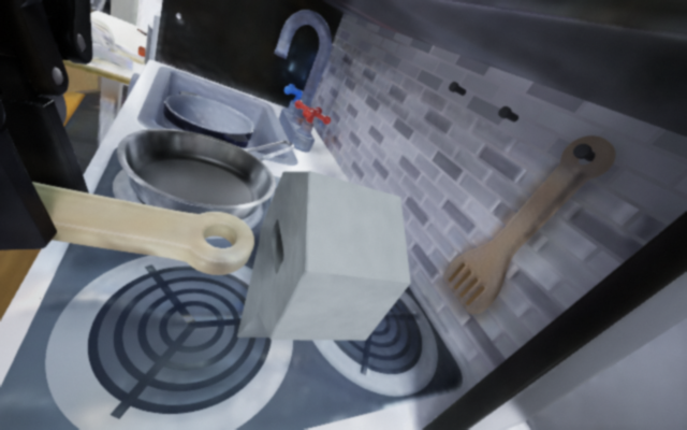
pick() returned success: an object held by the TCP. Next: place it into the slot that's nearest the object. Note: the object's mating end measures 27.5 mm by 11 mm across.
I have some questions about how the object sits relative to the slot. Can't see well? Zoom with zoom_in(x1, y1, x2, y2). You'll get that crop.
zoom_in(0, 20, 410, 430)
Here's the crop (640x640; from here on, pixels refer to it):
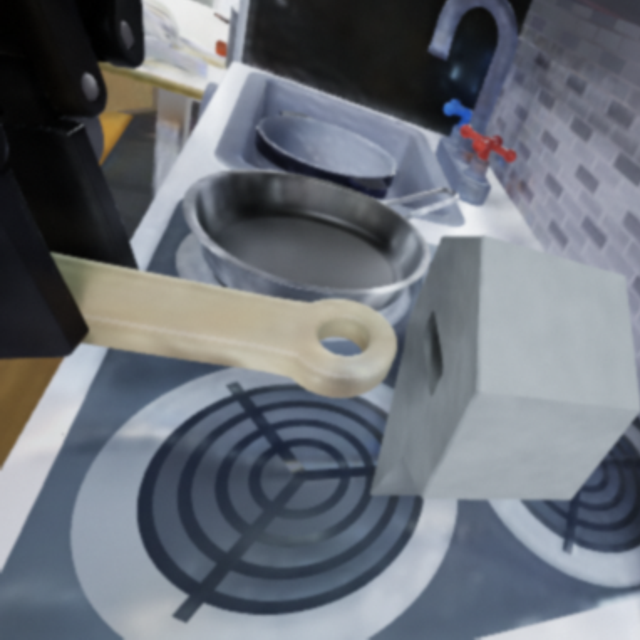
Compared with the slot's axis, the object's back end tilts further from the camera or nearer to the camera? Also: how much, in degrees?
further, 4°
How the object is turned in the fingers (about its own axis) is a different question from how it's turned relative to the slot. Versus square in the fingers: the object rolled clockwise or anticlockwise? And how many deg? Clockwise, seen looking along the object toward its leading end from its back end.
clockwise, 6°
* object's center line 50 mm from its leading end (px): (179, 319)
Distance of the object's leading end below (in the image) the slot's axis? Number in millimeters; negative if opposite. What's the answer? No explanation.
3.1
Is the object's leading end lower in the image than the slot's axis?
yes
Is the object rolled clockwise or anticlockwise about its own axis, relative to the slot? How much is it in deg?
clockwise, 9°
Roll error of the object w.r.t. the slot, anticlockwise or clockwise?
clockwise
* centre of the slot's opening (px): (432, 350)
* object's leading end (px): (394, 356)
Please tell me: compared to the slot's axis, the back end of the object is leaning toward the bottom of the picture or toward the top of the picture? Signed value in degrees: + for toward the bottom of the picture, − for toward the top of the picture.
-1
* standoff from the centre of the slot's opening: 11.7 mm
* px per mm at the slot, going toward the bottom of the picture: 3.4
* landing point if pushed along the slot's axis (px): (434, 361)
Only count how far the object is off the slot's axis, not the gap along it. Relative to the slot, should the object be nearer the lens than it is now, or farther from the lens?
Farther
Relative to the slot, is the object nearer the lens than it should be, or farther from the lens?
Nearer
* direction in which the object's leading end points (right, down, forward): [0.89, 0.22, 0.40]
